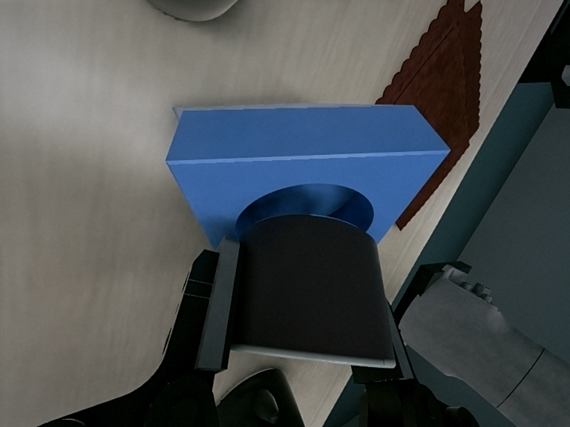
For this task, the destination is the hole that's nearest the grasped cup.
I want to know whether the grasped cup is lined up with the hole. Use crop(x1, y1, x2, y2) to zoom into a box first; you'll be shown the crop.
crop(170, 137, 460, 427)
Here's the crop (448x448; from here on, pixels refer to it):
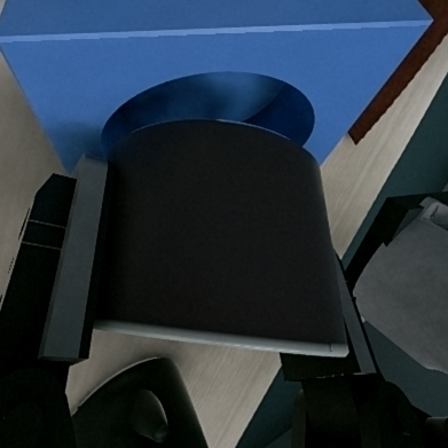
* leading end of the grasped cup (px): (209, 167)
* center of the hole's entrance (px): (207, 145)
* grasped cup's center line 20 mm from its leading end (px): (205, 241)
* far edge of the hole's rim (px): (213, 187)
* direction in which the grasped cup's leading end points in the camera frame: [0.10, -0.85, 0.52]
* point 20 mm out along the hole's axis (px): (217, 211)
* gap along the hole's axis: 7.3 mm
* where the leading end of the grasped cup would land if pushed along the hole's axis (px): (205, 145)
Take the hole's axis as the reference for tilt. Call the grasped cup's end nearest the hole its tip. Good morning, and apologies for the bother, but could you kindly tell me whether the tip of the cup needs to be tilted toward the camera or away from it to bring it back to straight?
Away
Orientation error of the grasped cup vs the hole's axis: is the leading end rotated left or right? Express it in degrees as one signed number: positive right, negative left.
11.0
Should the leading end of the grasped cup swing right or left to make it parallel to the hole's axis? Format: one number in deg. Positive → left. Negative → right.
11.0
